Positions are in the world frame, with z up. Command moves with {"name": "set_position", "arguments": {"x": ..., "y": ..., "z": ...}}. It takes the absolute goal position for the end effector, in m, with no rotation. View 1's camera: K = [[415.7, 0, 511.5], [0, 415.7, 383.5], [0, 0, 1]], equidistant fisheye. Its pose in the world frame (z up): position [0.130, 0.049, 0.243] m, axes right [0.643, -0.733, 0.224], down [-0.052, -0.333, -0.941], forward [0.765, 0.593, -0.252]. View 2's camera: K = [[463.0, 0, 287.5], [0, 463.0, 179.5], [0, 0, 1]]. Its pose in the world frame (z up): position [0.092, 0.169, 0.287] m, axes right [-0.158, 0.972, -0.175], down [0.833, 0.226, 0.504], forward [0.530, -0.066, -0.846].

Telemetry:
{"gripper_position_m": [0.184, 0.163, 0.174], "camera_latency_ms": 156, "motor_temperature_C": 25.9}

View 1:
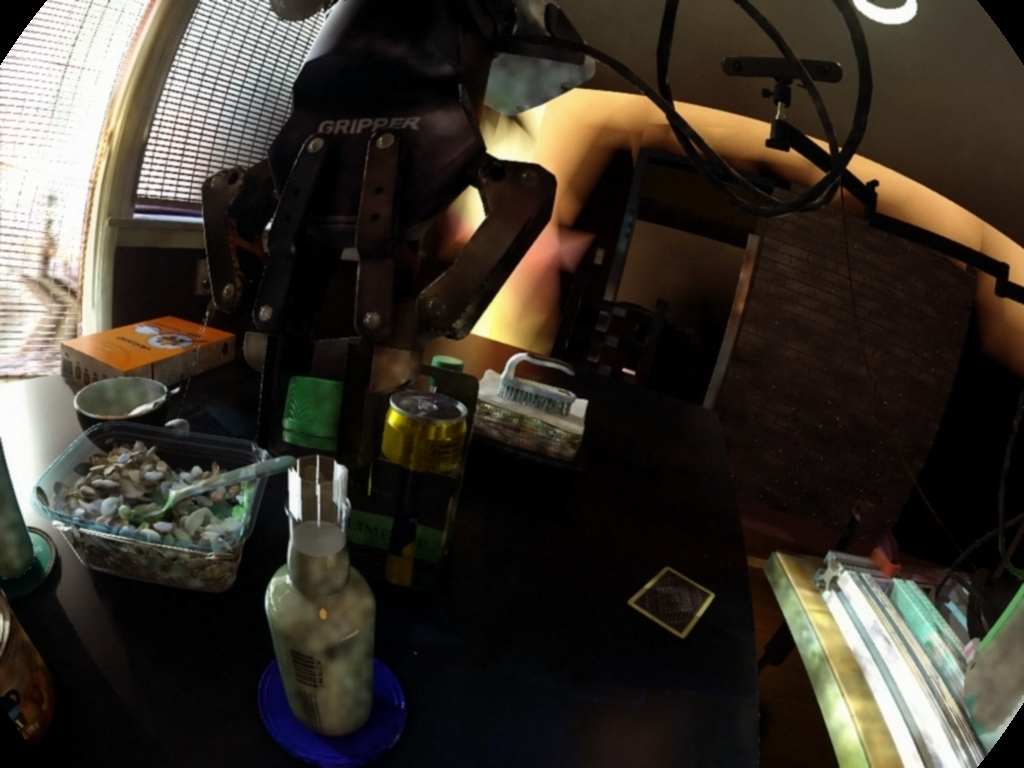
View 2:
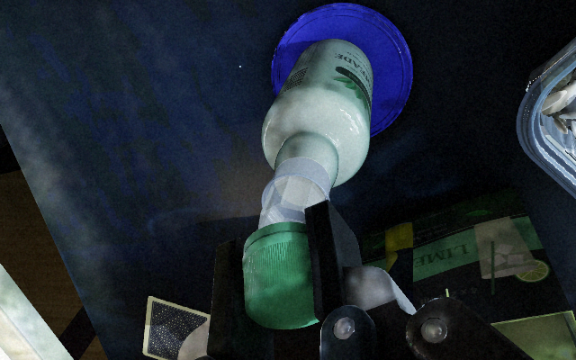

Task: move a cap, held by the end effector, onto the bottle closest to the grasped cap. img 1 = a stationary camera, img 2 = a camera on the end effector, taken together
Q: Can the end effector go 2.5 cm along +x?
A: {"name": "set_position", "arguments": {"x": 0.209, "y": 0.163, "z": 0.174}}

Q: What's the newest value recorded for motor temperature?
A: 25.9 C

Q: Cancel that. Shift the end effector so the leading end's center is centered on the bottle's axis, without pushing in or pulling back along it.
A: {"name": "set_position", "arguments": {"x": 0.184, "y": 0.162, "z": 0.174}}
